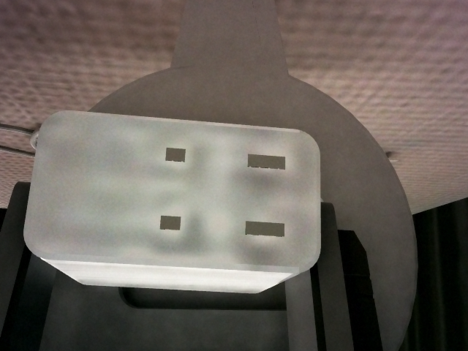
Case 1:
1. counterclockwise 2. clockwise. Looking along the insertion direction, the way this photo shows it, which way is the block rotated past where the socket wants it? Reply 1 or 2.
2

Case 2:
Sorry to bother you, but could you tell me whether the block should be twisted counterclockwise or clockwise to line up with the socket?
Counterclockwise

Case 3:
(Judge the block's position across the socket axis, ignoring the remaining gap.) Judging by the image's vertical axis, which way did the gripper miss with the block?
Up

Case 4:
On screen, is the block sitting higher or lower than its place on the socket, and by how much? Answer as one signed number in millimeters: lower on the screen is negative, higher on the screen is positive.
+2.3 mm

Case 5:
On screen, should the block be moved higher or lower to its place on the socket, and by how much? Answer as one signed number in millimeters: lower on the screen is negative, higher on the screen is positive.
-2.3 mm

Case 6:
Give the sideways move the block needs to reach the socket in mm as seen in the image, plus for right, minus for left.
+14.2 mm

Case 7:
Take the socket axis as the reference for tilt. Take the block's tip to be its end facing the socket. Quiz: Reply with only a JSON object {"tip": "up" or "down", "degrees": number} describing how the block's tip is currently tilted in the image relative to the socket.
{"tip": "down", "degrees": 4.5}
